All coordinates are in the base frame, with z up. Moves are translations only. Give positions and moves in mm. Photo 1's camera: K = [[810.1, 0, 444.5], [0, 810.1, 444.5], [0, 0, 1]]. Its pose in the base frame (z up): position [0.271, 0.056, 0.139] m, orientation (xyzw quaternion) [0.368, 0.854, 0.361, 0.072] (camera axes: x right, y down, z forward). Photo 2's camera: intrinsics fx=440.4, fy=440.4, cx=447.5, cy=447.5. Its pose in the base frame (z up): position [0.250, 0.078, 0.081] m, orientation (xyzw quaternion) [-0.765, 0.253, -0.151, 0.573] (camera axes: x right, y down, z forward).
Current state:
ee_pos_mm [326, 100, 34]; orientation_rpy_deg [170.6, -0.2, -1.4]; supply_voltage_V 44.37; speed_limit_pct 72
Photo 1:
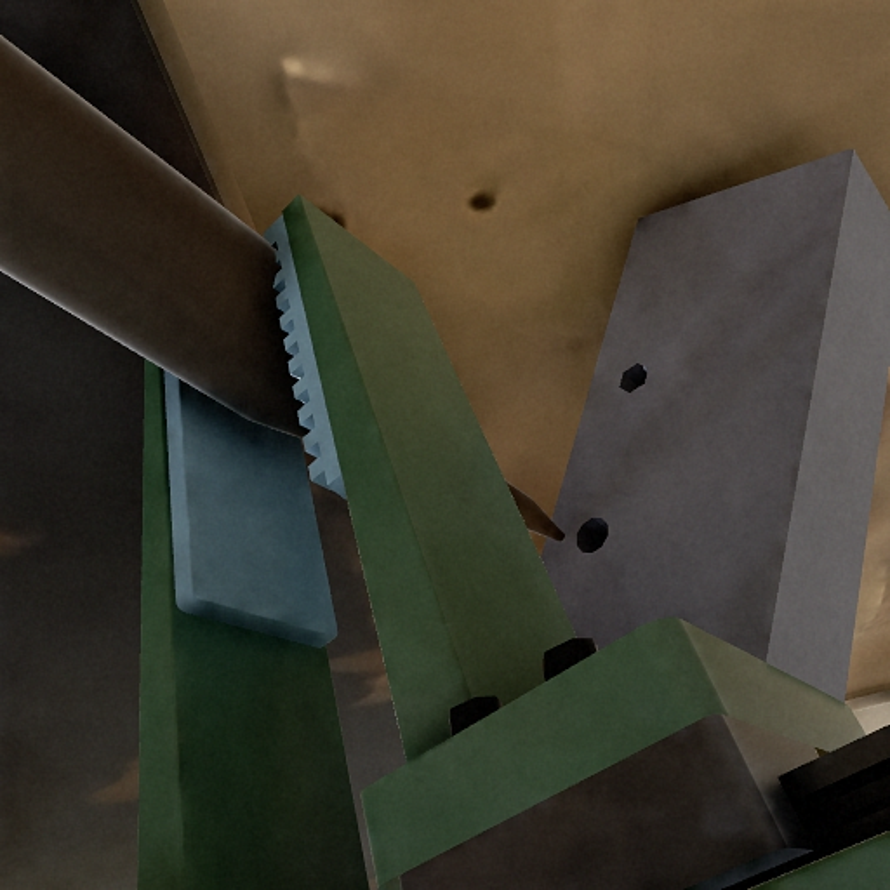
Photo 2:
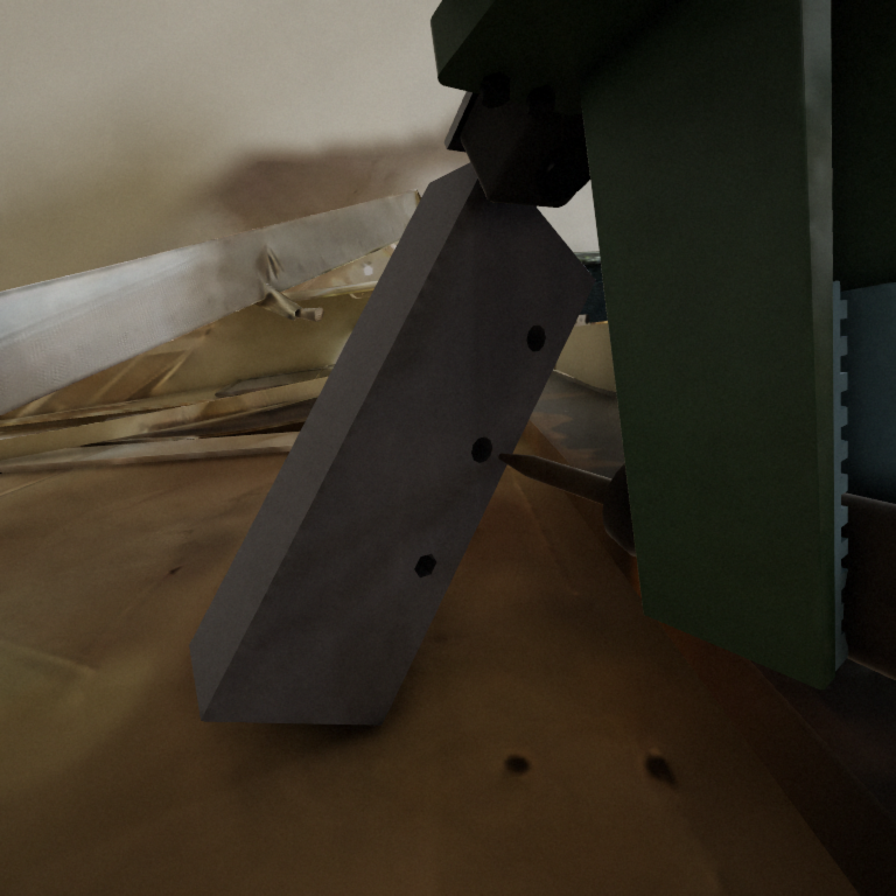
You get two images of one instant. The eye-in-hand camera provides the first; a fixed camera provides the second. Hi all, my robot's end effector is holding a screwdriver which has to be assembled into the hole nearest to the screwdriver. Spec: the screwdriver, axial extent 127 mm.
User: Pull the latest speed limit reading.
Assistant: 72%

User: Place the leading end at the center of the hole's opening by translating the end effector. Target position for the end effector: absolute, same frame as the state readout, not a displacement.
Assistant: [320, 101, 37]
